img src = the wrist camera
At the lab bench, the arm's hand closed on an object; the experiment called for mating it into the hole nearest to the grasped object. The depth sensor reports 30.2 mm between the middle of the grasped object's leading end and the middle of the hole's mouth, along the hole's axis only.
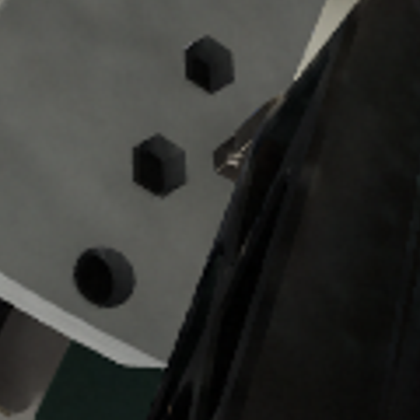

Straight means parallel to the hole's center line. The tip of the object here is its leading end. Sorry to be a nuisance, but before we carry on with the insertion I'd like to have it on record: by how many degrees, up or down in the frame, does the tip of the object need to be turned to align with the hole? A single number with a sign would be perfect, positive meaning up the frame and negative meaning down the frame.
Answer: +9.2°
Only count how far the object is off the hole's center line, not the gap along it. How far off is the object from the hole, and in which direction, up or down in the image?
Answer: 4.3 mm down
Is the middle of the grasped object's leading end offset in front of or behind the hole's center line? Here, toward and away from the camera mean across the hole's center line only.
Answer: in front
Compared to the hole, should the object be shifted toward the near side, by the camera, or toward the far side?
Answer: Toward the far side, 2.5 mm.
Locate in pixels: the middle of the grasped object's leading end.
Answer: (229, 164)
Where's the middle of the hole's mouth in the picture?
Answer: (159, 165)
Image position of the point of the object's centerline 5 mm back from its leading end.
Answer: (239, 155)
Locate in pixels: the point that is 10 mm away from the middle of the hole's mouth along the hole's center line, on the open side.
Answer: (180, 157)
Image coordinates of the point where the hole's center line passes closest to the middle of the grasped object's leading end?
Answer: (230, 137)
